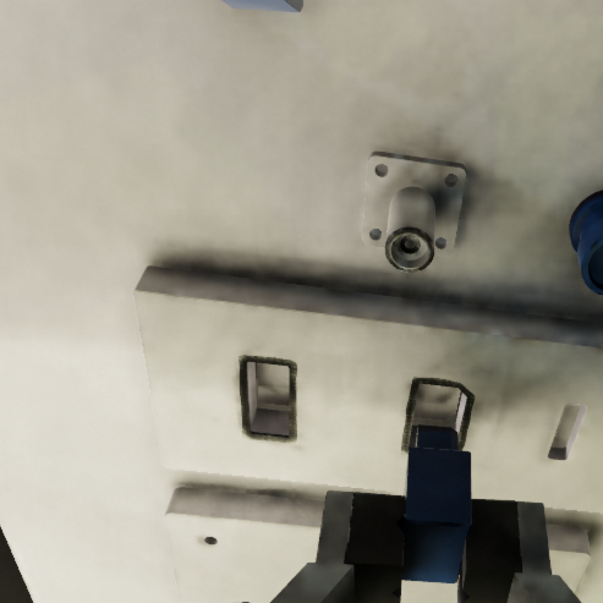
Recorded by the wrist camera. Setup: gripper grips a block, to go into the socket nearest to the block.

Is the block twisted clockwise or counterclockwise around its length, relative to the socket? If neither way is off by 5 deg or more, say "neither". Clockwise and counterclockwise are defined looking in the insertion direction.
neither
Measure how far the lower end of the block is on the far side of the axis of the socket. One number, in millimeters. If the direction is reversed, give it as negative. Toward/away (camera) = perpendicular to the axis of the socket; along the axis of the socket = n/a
-2.6
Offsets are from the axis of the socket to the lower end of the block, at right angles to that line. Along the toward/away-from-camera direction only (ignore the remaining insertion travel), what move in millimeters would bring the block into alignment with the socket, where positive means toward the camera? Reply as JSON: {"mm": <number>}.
{"mm": -2.6}
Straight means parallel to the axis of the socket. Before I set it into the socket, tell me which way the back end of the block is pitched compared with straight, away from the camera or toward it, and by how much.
Away from the camera by 6°
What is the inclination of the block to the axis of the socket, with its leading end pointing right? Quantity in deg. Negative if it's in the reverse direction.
0
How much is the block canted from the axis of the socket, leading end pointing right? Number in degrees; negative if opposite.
0
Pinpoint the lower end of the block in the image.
(434, 452)
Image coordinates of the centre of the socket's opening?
(437, 421)
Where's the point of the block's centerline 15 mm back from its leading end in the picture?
(432, 512)
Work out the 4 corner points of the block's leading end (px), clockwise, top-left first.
(418, 424), (459, 428), (449, 477), (411, 474)
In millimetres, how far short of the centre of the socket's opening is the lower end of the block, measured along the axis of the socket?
12.3 mm
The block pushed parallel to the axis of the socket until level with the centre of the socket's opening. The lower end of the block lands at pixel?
(435, 412)
